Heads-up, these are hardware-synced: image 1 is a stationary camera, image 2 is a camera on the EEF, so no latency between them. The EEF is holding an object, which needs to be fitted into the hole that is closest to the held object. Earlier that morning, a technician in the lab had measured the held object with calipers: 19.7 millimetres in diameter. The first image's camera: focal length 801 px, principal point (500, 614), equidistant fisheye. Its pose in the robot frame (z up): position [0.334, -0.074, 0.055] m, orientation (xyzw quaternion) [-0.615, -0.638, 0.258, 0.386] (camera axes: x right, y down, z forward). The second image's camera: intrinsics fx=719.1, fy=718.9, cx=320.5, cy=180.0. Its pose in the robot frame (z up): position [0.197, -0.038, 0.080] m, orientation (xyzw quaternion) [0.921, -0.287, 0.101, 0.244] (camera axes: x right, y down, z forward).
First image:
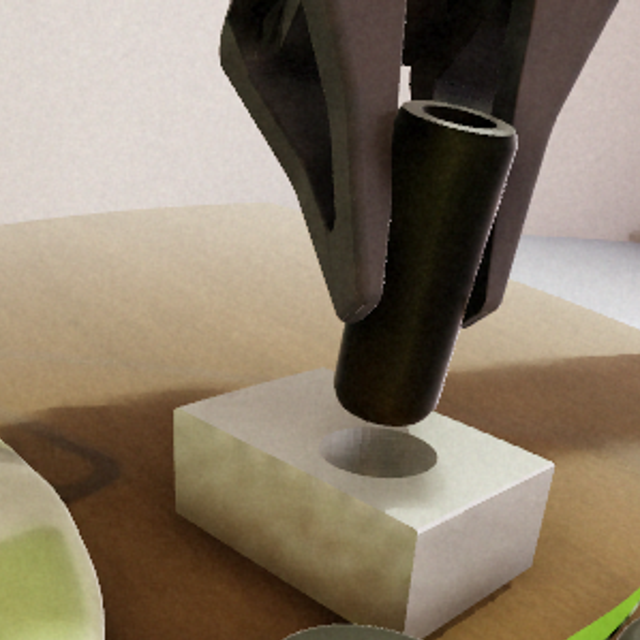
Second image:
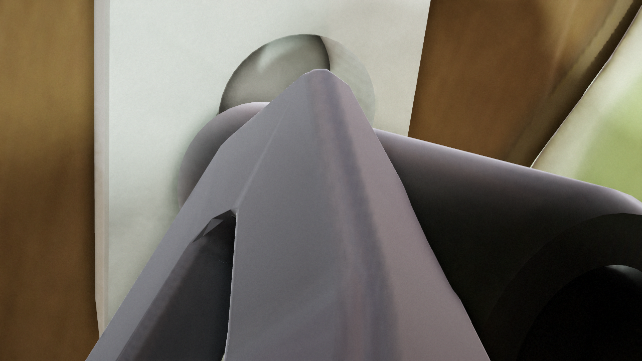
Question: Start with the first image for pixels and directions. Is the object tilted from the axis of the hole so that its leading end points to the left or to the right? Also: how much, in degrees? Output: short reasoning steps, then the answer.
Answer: Leading end at (384, 397)
50 mm back along its center line: (452, 141)
If it were straight, that would be at (423, 128)
The difference has a component of 29.5 px to the right
At about 6.26 px/mm, that's 29.5 / 6.26 = 4.7 mm
Its back end leans asin(4.7 / 50) = 5° that way, so its leading end points to the left
So: left, 5 degrees

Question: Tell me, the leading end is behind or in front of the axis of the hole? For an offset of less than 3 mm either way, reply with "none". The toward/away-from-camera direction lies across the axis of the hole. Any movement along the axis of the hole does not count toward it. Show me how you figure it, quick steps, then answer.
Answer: The first image: leading end at (384, 397), hole at (378, 451)
The second image: leading end at (252, 181), hole at (299, 115)
Let g be the gap along the axis, d the offset away from the first image's camera, and s the offset to the right in the first image
s ≈ -0.1 mm
In the first image it looks 10.0 mm out along the axis: 0.91 g + 0.41 d = 10.0
In the second image it looks -9.7 mm across the axis (right is positive): -0.99 d + 0.14 s = -9.7
Solving: g = 6.6 mm, d = 9.8 mm
So: behind

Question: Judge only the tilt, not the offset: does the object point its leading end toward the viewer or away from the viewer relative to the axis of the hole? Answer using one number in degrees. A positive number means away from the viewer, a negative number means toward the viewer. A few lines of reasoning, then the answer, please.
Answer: If it were straight, the object would be seen about 69° from end-on
It's seen about 58° from end-on
Its back end leans 69 - 58 = 11° toward the viewer, so its leading end points away from the viewer
So: 11
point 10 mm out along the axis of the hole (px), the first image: (384, 399)
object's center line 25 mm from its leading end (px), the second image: (348, 233)
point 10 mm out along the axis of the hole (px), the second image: (324, 142)
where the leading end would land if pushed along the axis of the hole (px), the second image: (240, 161)
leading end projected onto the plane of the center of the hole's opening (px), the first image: (380, 429)

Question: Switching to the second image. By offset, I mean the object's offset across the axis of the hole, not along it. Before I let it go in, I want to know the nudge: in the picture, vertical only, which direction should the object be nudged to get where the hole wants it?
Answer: Up

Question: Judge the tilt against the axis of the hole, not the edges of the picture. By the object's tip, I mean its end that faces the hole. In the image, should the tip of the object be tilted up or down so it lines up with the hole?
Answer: up

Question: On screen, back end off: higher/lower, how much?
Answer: Higher, 11°
